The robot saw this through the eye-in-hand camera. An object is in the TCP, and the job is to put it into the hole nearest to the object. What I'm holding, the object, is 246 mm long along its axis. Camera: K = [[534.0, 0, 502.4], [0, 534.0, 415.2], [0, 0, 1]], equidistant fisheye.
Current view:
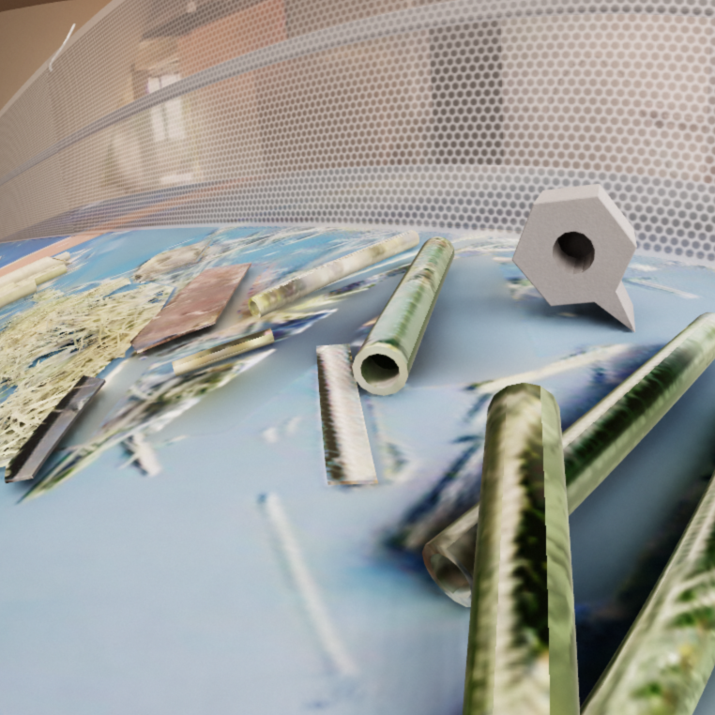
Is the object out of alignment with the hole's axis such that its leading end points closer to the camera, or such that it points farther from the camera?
closer
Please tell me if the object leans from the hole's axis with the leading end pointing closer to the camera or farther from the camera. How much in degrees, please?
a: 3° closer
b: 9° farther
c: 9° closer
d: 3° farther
a
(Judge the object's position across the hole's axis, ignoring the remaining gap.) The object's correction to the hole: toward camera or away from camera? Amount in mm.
Toward camera, 5.9 mm.
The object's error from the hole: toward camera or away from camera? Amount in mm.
Away from camera, 5.9 mm.
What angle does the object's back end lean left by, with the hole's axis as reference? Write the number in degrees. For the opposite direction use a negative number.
-10
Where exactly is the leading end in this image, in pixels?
[523, 413]
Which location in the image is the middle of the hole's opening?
[573, 253]
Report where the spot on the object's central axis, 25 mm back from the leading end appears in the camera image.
[523, 465]
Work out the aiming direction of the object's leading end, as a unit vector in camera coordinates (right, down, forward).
[0.03, -0.62, 0.79]
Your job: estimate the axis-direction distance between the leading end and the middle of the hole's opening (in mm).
179.8
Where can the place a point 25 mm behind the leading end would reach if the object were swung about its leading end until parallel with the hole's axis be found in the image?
[510, 459]
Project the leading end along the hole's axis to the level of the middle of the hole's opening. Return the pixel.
[566, 260]
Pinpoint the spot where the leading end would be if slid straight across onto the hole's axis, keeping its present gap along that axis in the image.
[537, 402]
